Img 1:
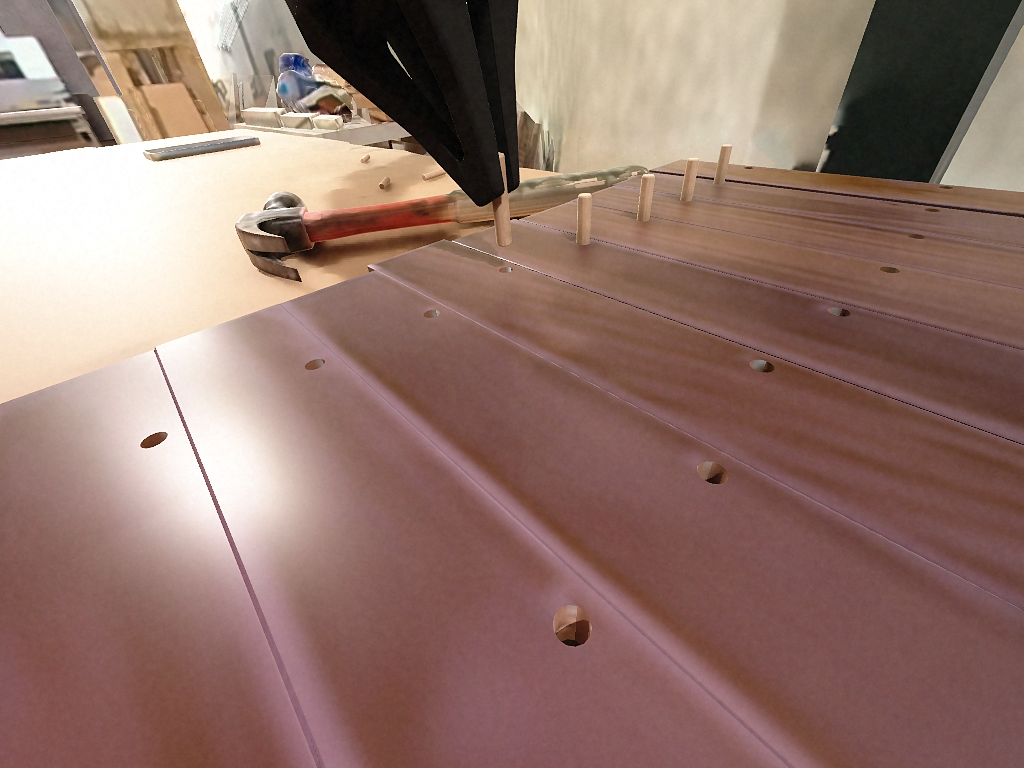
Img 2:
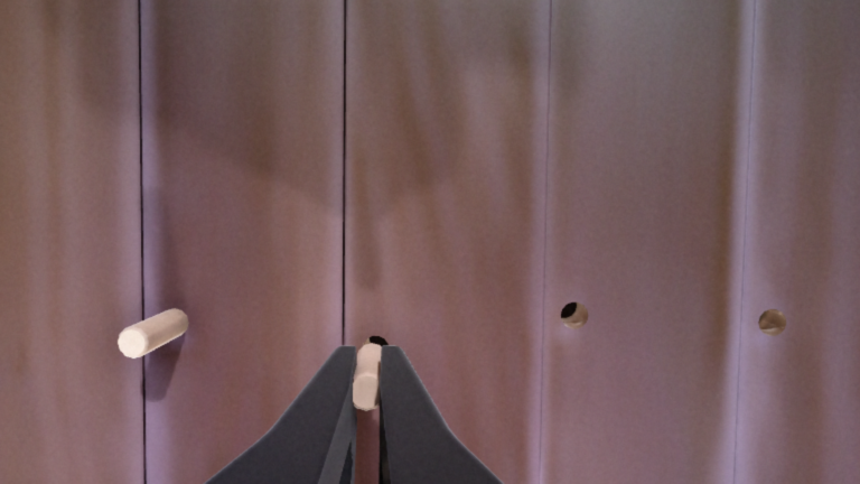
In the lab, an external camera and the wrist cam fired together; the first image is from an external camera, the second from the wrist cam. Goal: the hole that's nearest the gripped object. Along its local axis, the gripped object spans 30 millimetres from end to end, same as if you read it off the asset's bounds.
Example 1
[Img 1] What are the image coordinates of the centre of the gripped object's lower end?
[504, 243]
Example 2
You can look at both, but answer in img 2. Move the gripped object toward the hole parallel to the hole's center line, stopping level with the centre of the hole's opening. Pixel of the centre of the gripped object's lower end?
[377, 345]
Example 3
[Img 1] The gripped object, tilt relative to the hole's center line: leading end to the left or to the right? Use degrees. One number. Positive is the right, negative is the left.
1
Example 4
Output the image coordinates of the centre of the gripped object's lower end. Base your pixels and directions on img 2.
[371, 357]
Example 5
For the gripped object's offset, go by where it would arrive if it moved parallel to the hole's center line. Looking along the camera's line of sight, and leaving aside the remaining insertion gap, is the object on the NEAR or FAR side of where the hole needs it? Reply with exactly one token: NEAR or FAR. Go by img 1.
NEAR
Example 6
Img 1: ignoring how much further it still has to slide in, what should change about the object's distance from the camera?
make it farther
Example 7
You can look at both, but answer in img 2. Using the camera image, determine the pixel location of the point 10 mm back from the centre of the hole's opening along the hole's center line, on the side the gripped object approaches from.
[370, 361]
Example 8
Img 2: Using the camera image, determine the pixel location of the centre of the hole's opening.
[375, 349]
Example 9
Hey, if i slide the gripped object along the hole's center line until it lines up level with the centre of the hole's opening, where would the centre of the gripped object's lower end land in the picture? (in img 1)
[506, 270]
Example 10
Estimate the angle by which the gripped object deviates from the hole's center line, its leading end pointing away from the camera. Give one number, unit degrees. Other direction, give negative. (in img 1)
6
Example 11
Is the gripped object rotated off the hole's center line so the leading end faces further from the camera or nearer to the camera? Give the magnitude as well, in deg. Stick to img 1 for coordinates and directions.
6° further
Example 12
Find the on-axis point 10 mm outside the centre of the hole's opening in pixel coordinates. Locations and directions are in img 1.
[503, 244]
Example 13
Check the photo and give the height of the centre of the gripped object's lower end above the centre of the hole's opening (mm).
10.5
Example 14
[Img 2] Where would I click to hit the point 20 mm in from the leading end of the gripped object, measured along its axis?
[368, 378]
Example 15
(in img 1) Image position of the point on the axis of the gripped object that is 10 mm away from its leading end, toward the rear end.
[501, 216]
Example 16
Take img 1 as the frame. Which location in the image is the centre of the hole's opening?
[505, 269]
